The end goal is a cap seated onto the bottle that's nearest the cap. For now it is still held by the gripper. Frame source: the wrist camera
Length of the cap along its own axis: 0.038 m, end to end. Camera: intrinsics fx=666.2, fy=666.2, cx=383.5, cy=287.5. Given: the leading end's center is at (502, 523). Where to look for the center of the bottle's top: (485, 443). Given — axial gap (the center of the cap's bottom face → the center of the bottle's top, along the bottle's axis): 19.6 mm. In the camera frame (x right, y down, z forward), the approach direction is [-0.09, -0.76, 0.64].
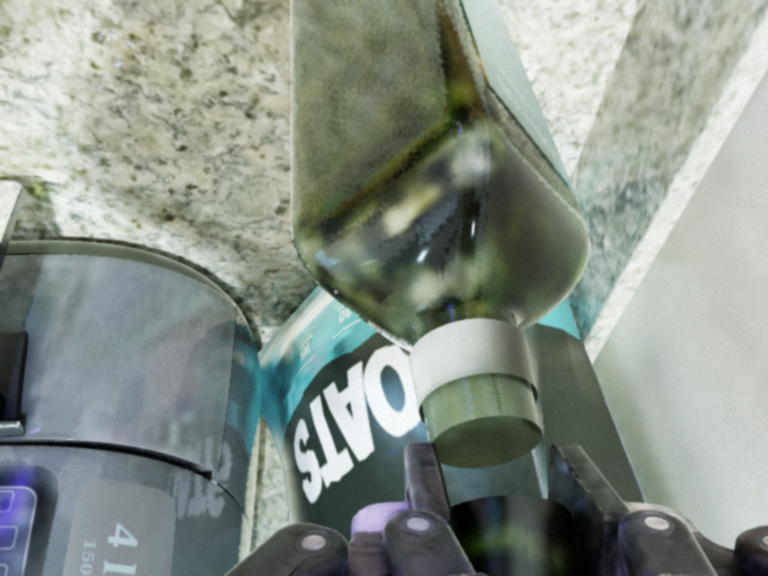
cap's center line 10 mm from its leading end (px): (507, 569)
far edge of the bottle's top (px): (490, 466)
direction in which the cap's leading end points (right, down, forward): [0.00, -0.76, 0.65]
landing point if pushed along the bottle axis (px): (485, 443)
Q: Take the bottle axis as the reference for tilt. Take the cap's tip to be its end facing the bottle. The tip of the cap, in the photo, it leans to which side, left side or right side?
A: right
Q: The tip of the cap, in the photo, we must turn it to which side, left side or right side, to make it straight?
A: left
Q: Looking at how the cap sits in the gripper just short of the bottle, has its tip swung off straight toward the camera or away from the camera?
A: Its tip has swung 2° away from the camera.
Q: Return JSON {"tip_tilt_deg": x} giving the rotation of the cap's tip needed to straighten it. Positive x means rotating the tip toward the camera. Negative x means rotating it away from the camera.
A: {"tip_tilt_deg": 2}
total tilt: 5 deg
